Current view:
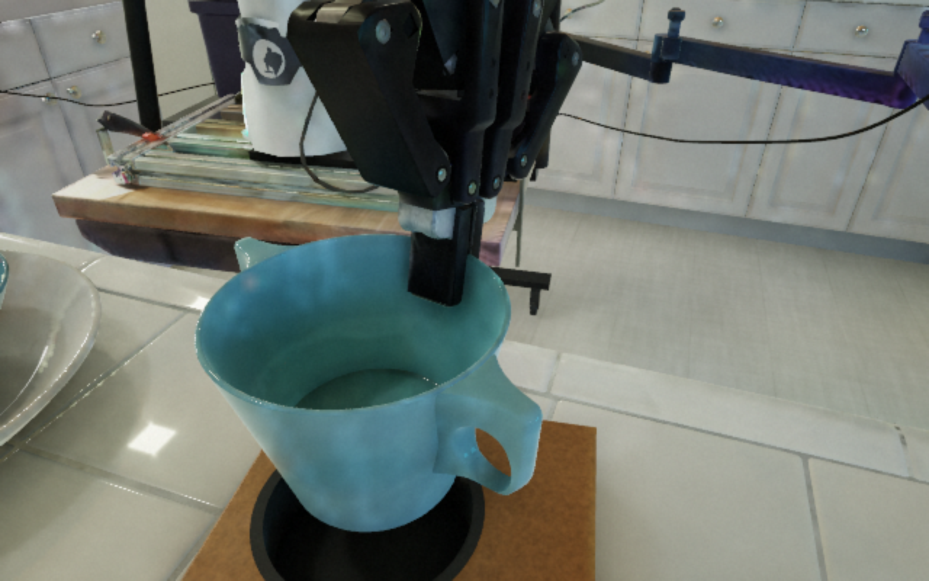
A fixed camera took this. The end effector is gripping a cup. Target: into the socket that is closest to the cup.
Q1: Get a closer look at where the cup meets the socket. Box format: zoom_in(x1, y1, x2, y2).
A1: zoom_in(140, 191, 530, 581)
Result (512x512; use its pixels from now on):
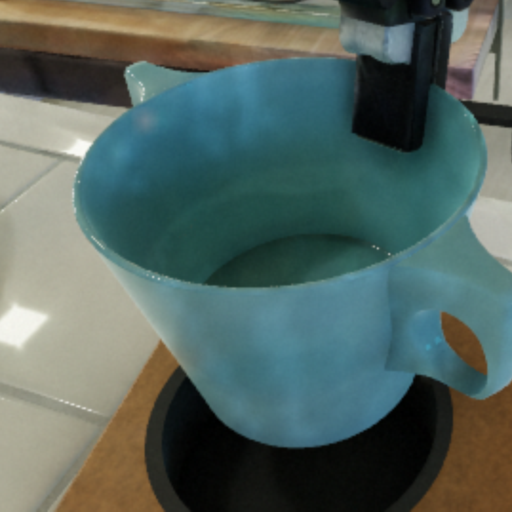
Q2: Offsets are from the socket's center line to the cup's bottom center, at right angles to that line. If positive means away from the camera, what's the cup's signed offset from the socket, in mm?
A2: +17.2 mm
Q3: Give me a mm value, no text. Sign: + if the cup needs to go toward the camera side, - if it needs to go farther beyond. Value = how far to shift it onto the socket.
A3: 17.2
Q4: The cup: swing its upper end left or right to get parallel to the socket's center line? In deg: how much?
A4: right, 1°
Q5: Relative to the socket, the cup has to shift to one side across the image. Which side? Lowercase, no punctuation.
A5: left
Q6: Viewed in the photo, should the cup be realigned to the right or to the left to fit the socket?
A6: Left
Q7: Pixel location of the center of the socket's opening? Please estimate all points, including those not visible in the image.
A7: (302, 413)
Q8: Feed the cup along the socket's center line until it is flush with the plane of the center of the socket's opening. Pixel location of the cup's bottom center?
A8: (312, 361)
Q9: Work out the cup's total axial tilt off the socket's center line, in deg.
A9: 1°
